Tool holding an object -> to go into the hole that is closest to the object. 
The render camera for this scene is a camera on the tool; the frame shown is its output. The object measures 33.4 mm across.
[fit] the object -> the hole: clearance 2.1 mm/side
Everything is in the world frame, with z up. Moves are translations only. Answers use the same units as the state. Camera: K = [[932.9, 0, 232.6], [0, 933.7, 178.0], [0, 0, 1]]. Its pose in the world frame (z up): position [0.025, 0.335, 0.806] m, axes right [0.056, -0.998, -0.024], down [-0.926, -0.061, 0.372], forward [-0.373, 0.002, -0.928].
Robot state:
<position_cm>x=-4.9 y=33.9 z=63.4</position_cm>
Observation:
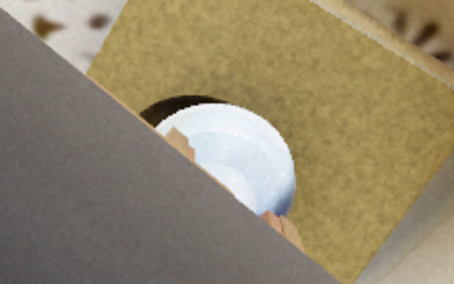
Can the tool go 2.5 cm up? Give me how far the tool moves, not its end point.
x=0.0 y=0.0 z=2.5
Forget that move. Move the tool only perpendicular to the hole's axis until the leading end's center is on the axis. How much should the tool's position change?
x=-0.6 y=0.6 z=0.0
